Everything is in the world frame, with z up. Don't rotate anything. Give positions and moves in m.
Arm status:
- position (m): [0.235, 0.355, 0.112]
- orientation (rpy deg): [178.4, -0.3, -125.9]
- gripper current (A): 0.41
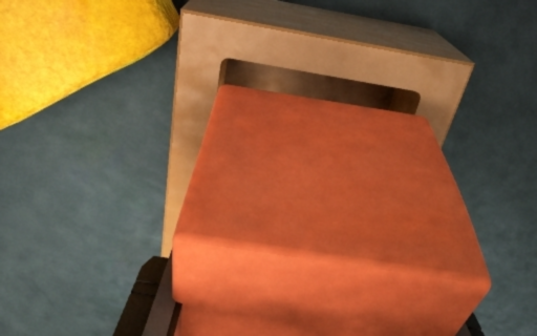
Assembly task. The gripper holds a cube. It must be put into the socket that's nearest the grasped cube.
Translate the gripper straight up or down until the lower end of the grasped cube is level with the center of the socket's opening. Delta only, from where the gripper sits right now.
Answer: [0.000, 0.000, -0.012]
